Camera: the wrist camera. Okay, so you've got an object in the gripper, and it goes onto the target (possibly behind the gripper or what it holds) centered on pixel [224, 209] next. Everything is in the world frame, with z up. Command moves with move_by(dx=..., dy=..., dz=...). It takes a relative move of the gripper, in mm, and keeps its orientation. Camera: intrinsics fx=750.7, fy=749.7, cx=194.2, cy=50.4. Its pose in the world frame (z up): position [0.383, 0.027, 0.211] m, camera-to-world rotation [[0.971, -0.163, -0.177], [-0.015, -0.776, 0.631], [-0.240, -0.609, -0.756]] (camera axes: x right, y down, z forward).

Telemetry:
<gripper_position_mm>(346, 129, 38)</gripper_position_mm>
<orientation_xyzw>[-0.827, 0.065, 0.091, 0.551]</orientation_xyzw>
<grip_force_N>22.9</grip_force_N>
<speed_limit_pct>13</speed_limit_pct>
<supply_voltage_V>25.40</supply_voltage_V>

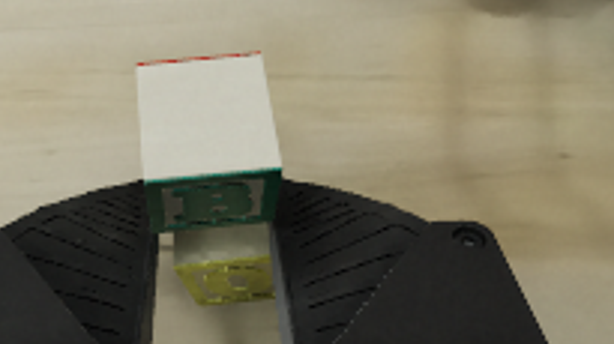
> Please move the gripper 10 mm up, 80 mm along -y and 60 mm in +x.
move_by(dx=60, dy=-80, dz=10)

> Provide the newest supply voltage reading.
25.40 V

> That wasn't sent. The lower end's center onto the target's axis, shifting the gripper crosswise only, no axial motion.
move_by(dx=0, dy=0, dz=0)
